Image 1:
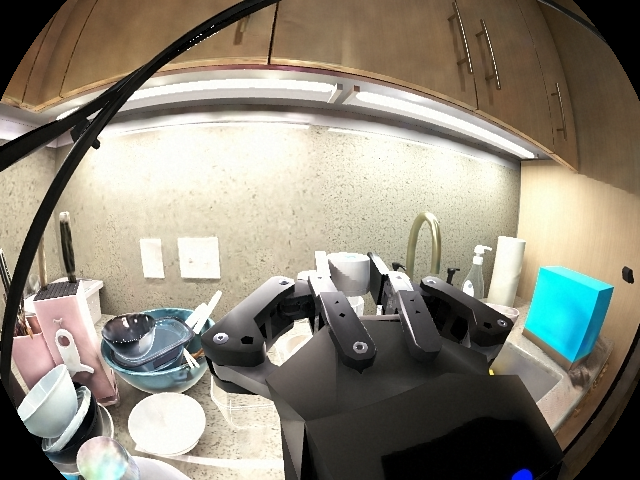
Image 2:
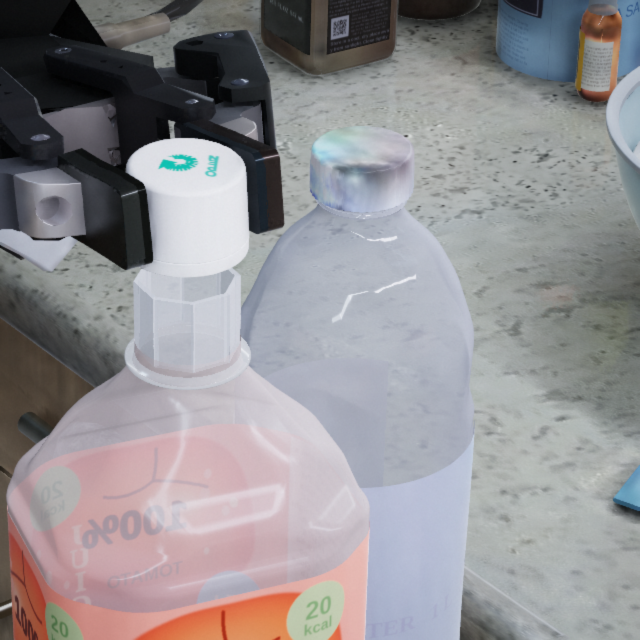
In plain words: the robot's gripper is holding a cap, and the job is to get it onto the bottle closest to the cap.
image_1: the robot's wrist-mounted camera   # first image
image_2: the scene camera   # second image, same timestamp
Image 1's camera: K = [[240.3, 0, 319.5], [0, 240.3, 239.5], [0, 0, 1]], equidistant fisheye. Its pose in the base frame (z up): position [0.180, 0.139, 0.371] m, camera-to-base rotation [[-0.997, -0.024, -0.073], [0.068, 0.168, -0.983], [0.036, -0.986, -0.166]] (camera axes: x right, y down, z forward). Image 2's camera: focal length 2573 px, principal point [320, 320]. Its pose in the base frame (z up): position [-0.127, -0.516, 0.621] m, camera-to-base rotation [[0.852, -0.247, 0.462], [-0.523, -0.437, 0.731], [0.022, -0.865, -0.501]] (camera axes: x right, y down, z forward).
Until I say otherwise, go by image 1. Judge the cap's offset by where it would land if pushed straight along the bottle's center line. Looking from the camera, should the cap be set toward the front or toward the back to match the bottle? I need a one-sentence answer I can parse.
It should be set toward the back.
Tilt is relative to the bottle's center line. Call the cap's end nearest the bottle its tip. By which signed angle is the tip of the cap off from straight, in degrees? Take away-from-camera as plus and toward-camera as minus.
-2.4°
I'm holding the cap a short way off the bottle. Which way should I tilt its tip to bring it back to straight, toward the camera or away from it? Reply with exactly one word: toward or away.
away
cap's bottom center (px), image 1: [346, 289]
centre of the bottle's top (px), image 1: [345, 299]
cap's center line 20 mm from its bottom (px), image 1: [347, 260]
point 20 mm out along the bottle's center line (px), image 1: [347, 272]
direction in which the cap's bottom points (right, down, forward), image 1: [-0.03, 0.99, 0.12]
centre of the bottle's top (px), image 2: [187, 278]
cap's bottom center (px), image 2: [184, 244]
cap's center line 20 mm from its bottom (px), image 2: [185, 175]
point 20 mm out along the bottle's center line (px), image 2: [186, 208]
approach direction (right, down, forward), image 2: [-0.02, 0.86, 0.50]
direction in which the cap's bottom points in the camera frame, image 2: [-0.05, 0.85, 0.53]
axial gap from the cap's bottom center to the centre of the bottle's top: 9 mm
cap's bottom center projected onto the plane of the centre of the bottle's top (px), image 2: [184, 274]
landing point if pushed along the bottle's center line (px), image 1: [345, 300]
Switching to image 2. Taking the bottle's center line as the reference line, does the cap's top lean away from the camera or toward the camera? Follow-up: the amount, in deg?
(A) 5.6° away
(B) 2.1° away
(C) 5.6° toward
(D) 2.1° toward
D
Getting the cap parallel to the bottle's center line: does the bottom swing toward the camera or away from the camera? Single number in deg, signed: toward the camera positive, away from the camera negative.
2.1
